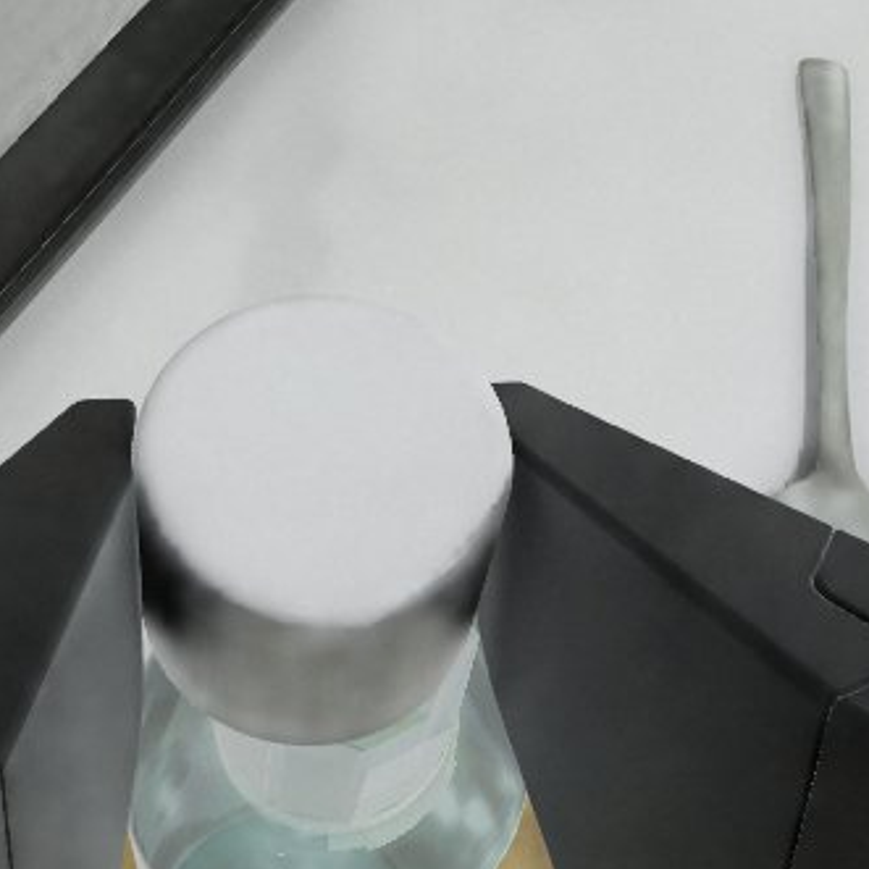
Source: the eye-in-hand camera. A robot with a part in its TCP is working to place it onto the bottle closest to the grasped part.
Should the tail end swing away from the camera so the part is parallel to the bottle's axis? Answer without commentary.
no

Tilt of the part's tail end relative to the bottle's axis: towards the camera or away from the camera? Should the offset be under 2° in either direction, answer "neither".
away

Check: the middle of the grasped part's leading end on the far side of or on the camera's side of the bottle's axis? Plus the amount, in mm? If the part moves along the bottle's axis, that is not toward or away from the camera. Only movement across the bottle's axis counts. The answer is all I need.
far side, 2 mm

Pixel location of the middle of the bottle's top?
x=353, y=649

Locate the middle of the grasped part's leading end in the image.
x=307, y=593

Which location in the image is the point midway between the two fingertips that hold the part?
x=273, y=467

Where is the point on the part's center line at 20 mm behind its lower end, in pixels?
x=323, y=452

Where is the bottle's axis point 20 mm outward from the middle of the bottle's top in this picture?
x=378, y=540

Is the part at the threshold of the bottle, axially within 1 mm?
no

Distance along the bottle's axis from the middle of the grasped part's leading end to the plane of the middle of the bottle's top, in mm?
3 mm

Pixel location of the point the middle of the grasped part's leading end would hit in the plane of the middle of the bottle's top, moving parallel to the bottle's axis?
x=305, y=611
